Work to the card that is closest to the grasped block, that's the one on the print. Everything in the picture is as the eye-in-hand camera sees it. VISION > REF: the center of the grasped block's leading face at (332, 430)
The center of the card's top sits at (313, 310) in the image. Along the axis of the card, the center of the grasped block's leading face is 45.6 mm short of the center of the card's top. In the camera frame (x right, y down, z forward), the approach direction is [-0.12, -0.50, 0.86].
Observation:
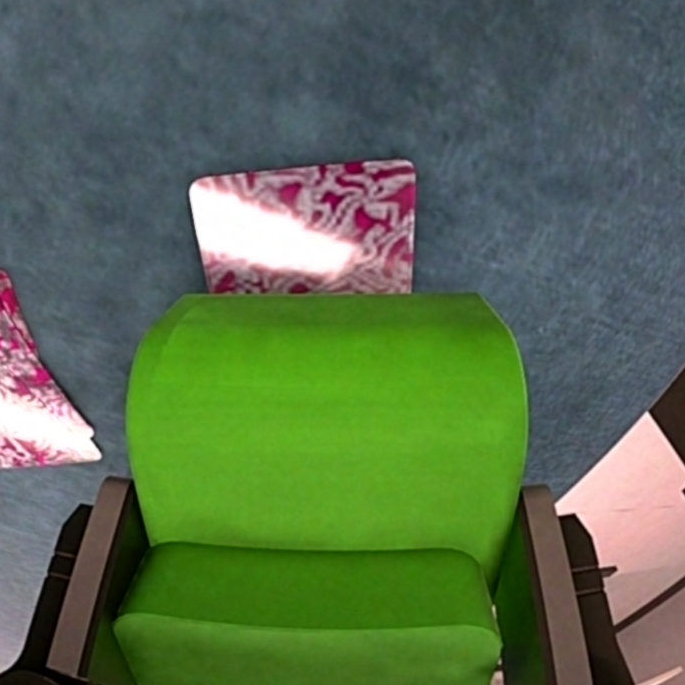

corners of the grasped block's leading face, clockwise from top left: (182, 292), (480, 290), (456, 531), (213, 529)
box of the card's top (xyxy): [186, 157, 416, 421]
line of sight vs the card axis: 37°
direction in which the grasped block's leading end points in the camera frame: [0.03, -0.20, 0.98]
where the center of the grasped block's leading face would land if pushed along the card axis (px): (312, 307)
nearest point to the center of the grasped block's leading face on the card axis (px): (333, 432)
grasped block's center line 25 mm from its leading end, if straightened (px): (349, 527)
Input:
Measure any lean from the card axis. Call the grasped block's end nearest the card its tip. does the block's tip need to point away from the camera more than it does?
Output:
no
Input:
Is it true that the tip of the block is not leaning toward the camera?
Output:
Yes
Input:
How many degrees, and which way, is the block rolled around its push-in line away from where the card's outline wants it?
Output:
3° clockwise.
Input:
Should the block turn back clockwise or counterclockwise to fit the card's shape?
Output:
counterclockwise
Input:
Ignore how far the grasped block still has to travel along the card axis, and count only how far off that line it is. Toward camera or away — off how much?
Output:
0.9 mm toward the camera.
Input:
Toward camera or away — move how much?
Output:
0.9 mm away from the camera.
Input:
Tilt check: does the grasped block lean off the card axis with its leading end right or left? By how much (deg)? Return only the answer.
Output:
6° right
